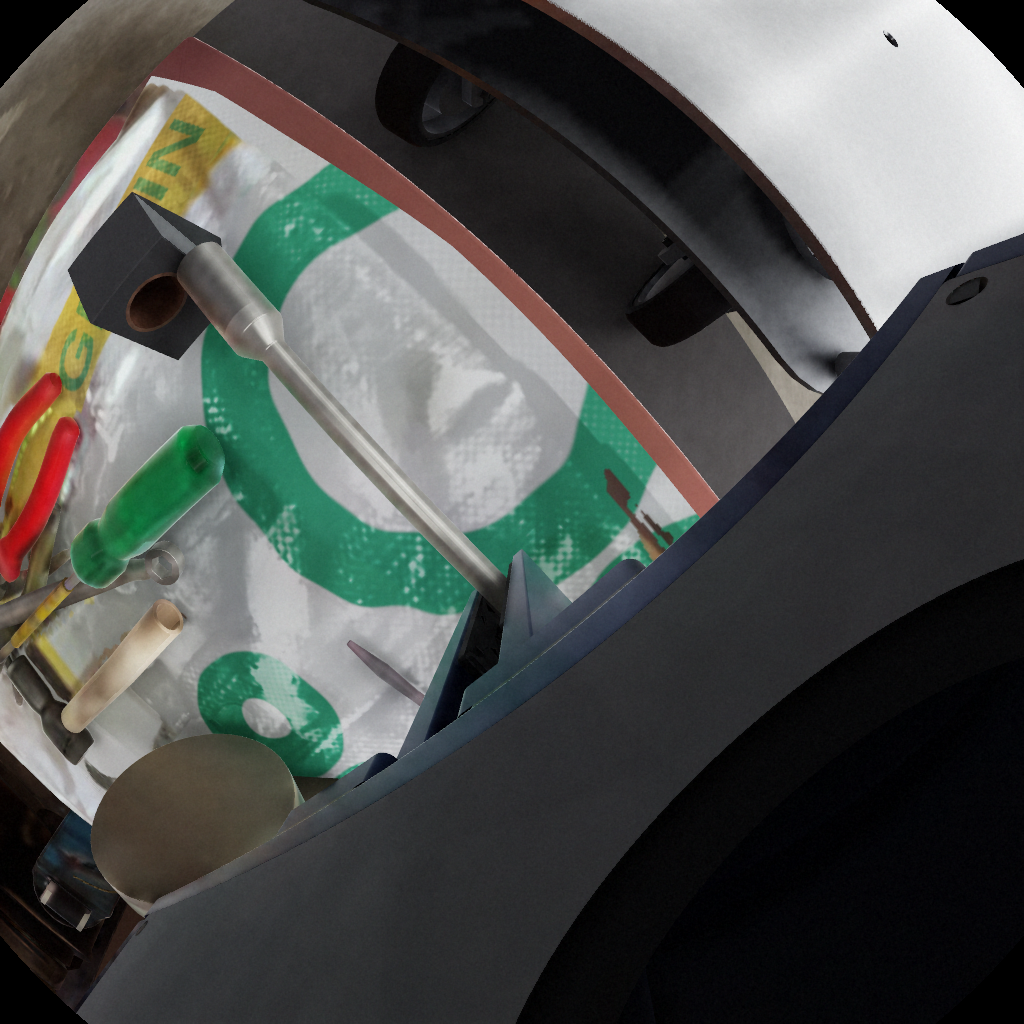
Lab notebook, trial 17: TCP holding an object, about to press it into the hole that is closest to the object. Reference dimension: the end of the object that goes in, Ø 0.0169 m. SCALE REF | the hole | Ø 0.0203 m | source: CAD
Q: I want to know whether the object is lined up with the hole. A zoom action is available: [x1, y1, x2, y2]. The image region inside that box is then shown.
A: [80, 170, 330, 420]
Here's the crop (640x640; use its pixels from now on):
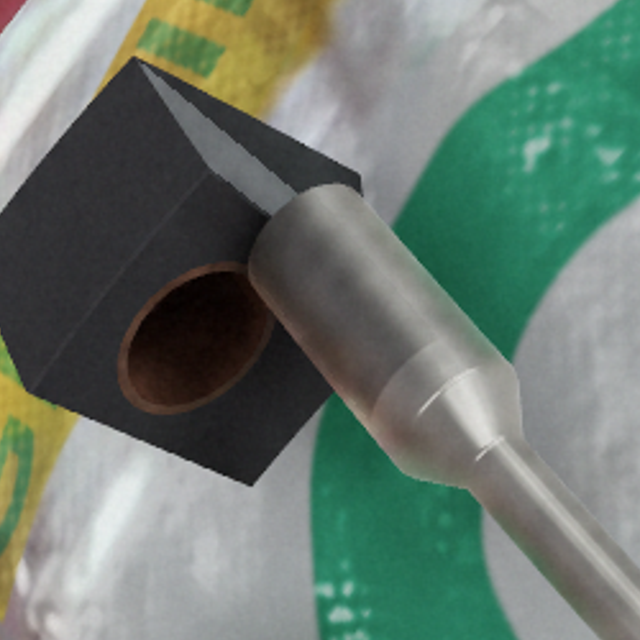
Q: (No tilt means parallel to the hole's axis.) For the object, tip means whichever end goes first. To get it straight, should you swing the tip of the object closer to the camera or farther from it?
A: farther
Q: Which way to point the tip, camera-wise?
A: Away from the camera.
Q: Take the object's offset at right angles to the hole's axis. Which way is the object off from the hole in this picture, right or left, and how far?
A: Right, 17.7 mm
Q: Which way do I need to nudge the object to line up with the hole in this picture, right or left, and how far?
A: Left, 17.7 mm
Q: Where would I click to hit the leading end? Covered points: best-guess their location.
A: (304, 238)
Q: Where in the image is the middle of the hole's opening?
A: (198, 340)
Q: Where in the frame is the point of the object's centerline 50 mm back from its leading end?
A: (528, 503)
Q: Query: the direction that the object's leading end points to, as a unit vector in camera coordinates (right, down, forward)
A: [-0.67, -0.72, -0.16]
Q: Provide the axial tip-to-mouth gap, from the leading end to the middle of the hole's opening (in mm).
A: 2.9 mm
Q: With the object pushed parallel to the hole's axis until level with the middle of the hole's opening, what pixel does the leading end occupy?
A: (296, 227)
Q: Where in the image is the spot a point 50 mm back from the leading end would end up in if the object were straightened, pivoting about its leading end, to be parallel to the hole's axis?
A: (506, 494)
